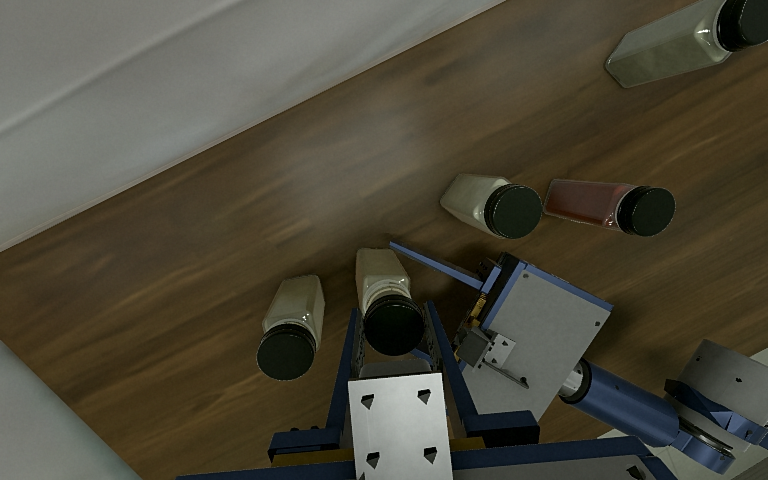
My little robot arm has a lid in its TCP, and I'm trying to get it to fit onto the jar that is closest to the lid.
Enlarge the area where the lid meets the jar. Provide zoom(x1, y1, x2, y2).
zoom(350, 270, 450, 370)
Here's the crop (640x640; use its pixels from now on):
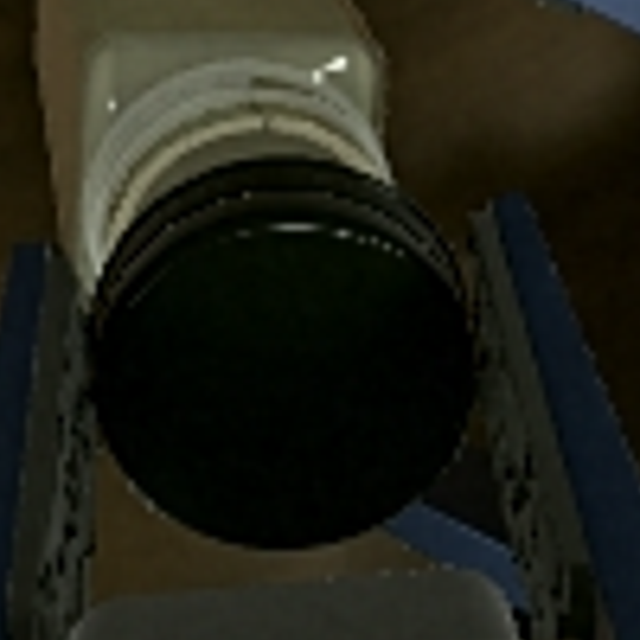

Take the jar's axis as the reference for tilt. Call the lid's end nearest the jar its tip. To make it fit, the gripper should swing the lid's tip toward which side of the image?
Left

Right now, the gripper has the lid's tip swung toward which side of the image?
Right
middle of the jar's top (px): (253, 254)
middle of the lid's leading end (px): (279, 325)
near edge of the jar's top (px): (208, 122)
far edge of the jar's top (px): (296, 379)
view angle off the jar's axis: 29.7°
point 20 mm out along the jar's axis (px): (283, 343)
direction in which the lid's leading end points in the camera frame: [-0.02, -0.27, 0.96]
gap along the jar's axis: 0.017 m
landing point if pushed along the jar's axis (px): (252, 248)
